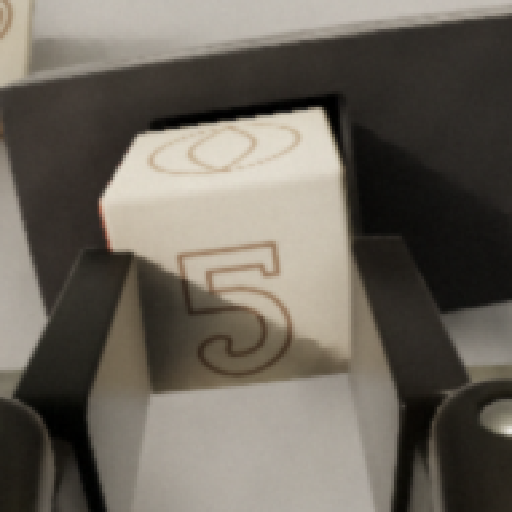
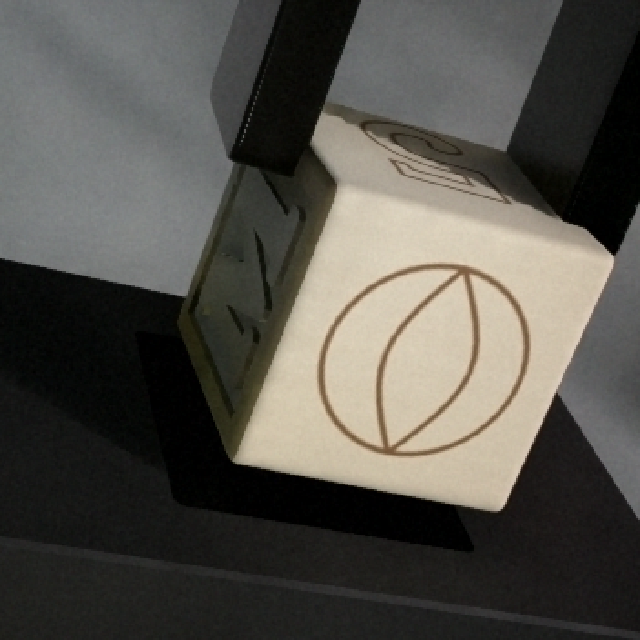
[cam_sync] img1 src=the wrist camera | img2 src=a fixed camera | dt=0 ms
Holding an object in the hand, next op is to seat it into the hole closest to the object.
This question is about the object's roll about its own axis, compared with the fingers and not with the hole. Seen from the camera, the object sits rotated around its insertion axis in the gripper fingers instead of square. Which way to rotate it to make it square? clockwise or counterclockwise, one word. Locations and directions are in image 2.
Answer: clockwise
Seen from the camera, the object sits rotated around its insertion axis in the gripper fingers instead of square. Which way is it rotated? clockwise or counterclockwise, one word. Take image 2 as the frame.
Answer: counterclockwise
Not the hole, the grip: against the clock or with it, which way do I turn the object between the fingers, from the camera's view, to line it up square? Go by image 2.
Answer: with
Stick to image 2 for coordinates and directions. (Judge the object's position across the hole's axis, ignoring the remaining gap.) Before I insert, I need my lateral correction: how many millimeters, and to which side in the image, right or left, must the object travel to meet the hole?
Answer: 2.5 mm, left
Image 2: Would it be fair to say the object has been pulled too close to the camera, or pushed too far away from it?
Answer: pushed
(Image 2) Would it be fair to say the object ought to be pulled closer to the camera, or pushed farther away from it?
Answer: pulled
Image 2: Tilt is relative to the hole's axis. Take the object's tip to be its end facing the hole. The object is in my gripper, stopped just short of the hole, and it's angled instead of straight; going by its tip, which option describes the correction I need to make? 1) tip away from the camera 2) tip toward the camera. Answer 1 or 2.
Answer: 1
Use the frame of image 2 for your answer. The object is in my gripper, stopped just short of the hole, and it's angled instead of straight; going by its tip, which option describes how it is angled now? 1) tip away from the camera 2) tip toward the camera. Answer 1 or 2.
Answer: 2
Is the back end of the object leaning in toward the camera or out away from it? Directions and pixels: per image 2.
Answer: away
